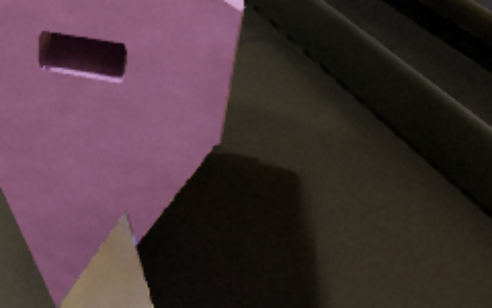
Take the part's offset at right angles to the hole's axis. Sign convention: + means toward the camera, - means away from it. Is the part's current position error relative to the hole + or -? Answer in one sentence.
The error is -.
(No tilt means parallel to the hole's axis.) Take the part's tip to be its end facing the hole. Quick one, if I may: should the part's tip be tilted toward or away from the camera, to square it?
Toward
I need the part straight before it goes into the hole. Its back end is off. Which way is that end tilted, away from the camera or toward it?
Toward the camera.
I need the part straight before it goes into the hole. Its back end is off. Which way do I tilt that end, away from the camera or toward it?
Away from the camera.
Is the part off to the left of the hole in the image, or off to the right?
It's off to the right.
